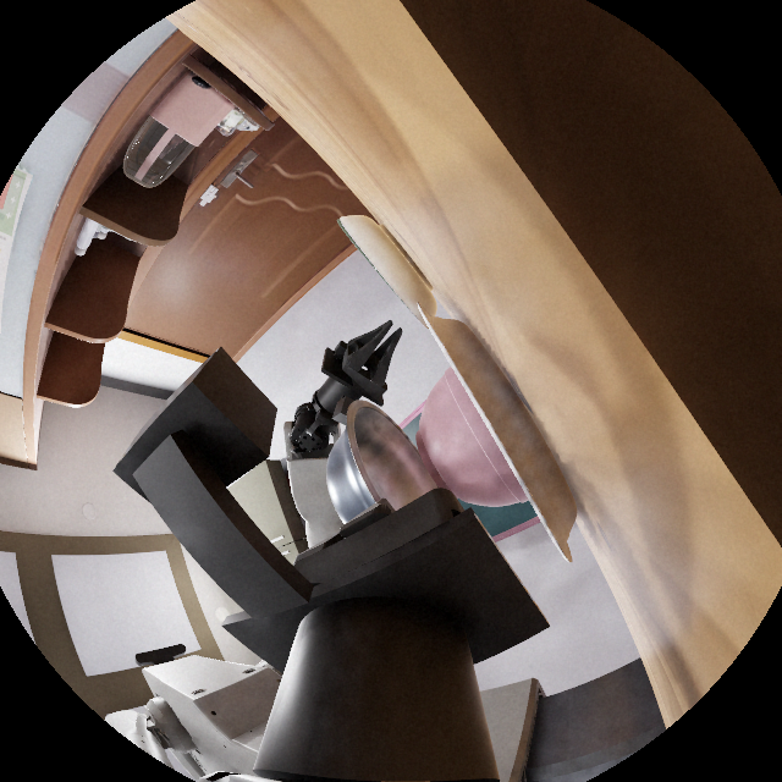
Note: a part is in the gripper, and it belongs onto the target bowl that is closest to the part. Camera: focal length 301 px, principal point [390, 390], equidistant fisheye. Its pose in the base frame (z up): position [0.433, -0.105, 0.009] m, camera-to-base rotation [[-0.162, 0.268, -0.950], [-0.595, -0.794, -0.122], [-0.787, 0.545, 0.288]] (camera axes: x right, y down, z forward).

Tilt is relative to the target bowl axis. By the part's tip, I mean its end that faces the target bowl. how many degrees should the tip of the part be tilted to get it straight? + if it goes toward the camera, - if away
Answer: +4°

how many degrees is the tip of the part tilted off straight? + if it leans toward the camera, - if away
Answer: -4°

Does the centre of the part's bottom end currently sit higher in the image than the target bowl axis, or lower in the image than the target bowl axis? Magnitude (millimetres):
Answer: higher, 3.4 mm

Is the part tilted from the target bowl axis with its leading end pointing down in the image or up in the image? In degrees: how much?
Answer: up, 2°

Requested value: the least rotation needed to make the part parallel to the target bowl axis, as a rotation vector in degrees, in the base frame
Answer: [0, -5, 0]

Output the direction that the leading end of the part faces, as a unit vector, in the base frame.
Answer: [-0.08, 0.00, -1.00]

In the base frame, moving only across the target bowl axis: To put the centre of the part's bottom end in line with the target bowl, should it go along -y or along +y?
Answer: -y

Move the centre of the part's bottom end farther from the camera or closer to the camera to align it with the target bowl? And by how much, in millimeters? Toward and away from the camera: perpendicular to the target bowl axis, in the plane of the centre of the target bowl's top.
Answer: Hard to tell from this view: somewhere between 4.0 mm closer and 11.0 mm farther. A closer look or another angle would help.
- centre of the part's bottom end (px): [409, 475]
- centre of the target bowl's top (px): [438, 464]
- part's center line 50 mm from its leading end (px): [364, 502]
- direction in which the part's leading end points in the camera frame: [0.80, -0.56, -0.21]
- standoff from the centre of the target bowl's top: 25.0 mm
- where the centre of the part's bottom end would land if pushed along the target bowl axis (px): [434, 461]
